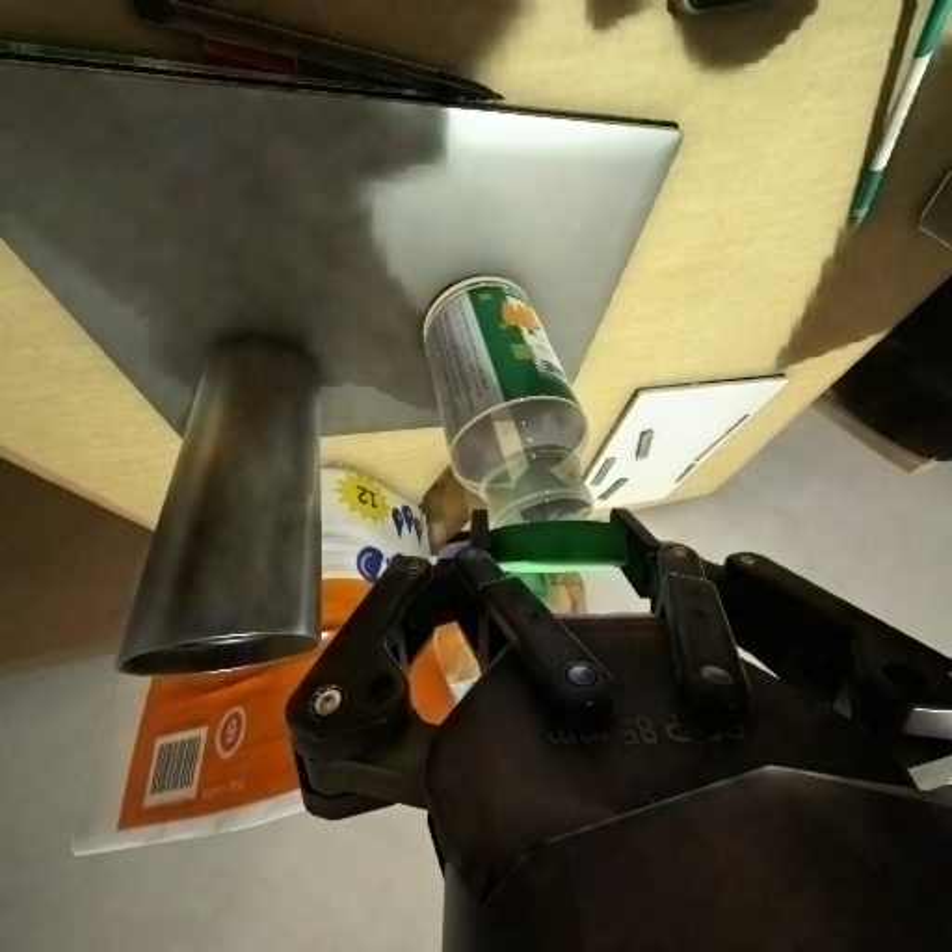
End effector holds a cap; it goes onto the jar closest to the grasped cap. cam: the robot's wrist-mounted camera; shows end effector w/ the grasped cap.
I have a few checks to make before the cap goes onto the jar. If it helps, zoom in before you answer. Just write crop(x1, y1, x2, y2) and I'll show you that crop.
crop(430, 360, 680, 610)
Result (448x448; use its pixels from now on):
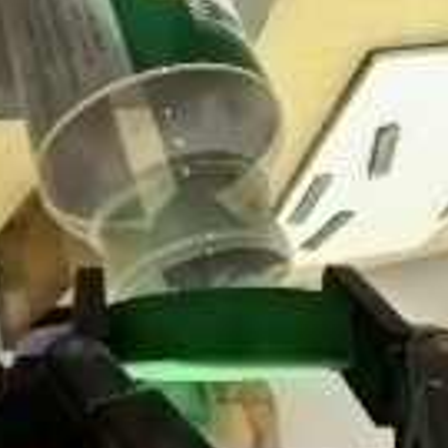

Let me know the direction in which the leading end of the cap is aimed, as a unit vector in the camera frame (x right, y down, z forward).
[-0.01, -0.95, 0.32]

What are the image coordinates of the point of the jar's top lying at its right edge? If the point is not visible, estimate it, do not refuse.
(294, 263)

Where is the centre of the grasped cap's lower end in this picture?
(219, 312)

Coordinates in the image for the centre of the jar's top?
(204, 292)

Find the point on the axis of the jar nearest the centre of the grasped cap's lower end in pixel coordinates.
(221, 341)

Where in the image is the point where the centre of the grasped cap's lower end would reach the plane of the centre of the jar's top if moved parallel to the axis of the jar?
(201, 259)

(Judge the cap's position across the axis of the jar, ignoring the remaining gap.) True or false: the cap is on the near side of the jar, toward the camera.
True

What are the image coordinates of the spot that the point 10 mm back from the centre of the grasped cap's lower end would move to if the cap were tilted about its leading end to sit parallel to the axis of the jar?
(233, 351)

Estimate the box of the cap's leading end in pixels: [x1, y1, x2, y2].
[98, 287, 350, 330]

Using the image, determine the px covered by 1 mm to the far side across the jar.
1.3

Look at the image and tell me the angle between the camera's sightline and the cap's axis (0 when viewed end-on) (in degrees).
81

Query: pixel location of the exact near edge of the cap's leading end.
(206, 288)

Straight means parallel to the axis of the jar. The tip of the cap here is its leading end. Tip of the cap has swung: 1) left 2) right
2

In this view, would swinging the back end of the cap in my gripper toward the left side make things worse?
Yes

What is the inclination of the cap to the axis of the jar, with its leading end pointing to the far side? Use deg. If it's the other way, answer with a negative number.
-9

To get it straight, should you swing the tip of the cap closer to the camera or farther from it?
farther
